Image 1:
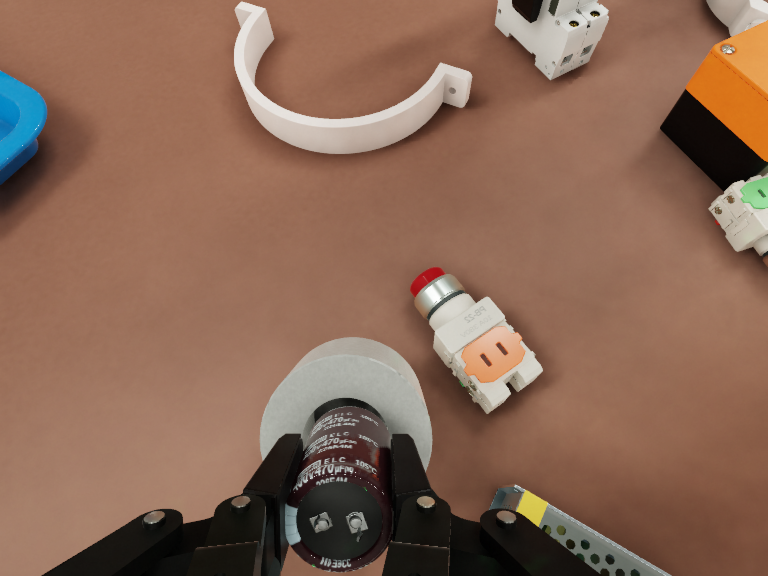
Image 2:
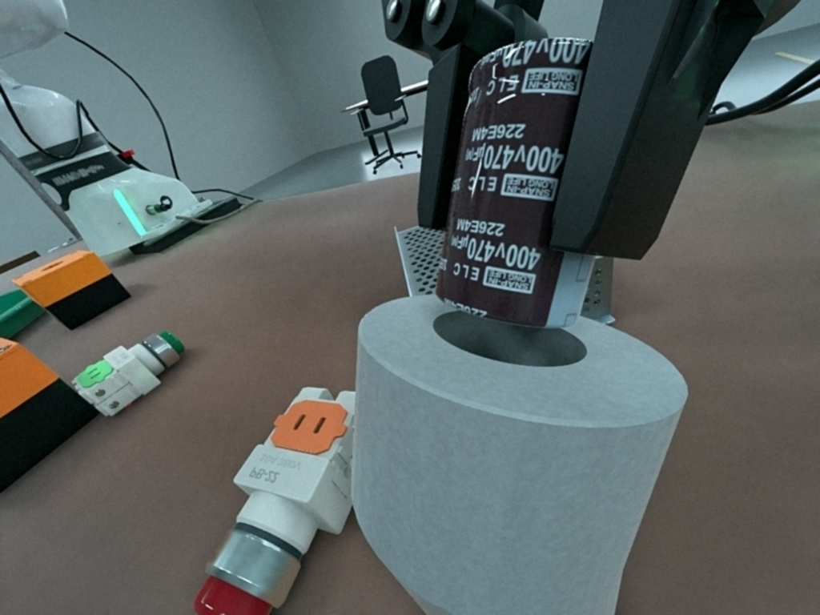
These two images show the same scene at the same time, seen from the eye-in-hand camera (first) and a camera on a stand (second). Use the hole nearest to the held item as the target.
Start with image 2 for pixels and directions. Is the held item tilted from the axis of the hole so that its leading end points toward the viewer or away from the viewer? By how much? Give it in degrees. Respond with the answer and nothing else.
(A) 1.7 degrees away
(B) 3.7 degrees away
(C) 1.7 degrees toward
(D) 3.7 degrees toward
D
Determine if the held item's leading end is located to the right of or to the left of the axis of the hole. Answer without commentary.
Left
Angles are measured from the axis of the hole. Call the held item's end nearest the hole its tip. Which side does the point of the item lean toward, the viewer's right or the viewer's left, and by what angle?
The viewer's left, 2.1°
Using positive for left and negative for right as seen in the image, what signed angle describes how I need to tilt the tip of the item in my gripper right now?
-2.1°
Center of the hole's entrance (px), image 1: [345, 440]
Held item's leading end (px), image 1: [349, 445]
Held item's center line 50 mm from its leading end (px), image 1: [337, 531]
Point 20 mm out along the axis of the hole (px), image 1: [341, 462]
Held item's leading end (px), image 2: [502, 306]
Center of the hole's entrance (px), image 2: [506, 332]
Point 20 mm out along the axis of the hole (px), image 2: [522, 245]
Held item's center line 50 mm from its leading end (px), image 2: [556, 59]
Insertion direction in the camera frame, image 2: [-0.09, 0.95, 0.29]
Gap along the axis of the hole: 5.6 mm
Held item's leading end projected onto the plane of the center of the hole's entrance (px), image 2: [498, 329]
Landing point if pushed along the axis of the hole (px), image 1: [350, 439]
